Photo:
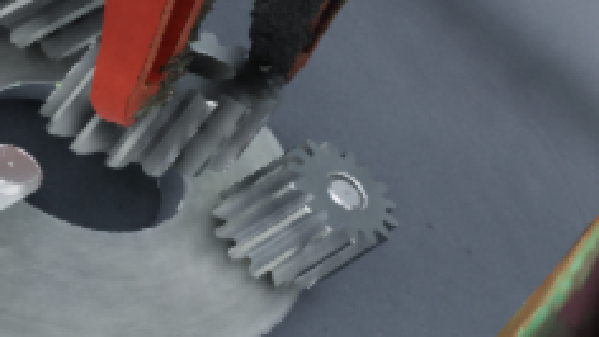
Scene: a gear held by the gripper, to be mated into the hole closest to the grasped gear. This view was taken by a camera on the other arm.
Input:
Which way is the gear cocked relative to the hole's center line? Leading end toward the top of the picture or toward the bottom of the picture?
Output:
Down

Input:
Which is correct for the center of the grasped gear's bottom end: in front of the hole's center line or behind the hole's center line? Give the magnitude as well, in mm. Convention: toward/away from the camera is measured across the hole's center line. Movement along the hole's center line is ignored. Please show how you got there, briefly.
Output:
Leading end at (146, 133), hole at (90, 156)
Gap along the axis ≈ 13.2 mm
Pushed straight in, it lands at (99, 160)
Its miss has a component of 2.2 px away from the viewer
Scale that way ≈ 2.86 px/mm
Offset = 2.2 / 2.86 = 0.8 mm
Answer: 0.8 mm behind
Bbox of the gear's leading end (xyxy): [39, 89, 237, 178]
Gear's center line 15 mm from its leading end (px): (179, 91)
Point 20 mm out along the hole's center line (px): (161, 115)
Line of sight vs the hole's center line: 55°
